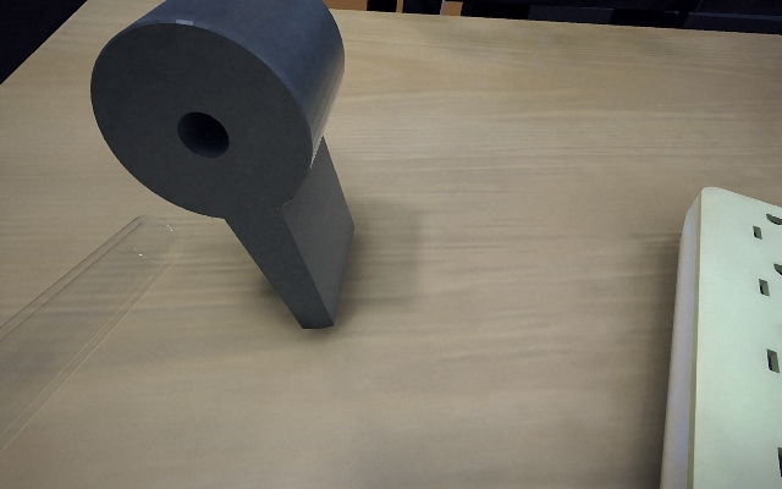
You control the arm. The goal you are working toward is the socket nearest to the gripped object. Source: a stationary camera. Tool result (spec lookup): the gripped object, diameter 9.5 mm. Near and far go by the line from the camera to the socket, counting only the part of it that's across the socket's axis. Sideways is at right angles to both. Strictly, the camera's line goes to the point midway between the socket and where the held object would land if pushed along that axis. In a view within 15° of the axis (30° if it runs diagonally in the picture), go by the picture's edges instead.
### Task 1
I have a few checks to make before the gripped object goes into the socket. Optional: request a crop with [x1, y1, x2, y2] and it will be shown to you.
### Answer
[0, 0, 460, 460]
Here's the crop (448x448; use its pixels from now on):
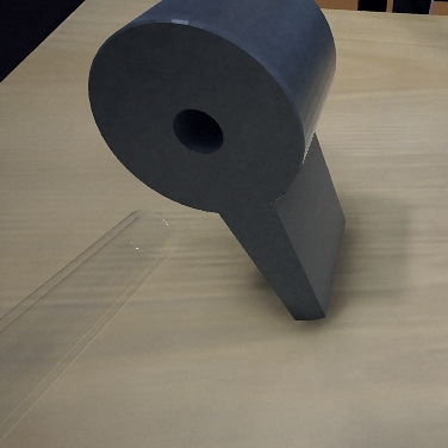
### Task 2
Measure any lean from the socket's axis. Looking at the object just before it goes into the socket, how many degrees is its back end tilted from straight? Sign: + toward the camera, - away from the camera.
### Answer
+11°
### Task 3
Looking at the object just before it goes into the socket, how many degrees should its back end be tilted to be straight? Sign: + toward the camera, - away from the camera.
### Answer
-11°
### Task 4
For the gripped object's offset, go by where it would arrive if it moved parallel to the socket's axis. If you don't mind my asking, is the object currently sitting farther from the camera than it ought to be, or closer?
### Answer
farther
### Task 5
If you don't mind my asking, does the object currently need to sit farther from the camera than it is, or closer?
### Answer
closer
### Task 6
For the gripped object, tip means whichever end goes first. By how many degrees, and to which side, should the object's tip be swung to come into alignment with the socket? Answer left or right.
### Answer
8 degrees, left
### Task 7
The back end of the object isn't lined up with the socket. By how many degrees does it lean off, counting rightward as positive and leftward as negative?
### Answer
-8°
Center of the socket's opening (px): (198, 132)
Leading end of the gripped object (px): (152, 232)
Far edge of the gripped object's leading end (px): (139, 249)
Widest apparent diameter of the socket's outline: 55 px
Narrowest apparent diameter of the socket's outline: 39 px
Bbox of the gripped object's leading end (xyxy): [125, 208, 179, 256]
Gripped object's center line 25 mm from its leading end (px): (57, 322)
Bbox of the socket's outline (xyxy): [173, 109, 223, 153]
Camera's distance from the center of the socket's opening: 11.0 cm
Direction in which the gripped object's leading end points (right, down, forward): [0.06, -0.47, 0.88]
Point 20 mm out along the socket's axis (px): (158, 186)
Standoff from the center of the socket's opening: 28.4 mm
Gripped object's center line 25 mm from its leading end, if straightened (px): (71, 354)
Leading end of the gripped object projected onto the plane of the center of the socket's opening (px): (209, 148)
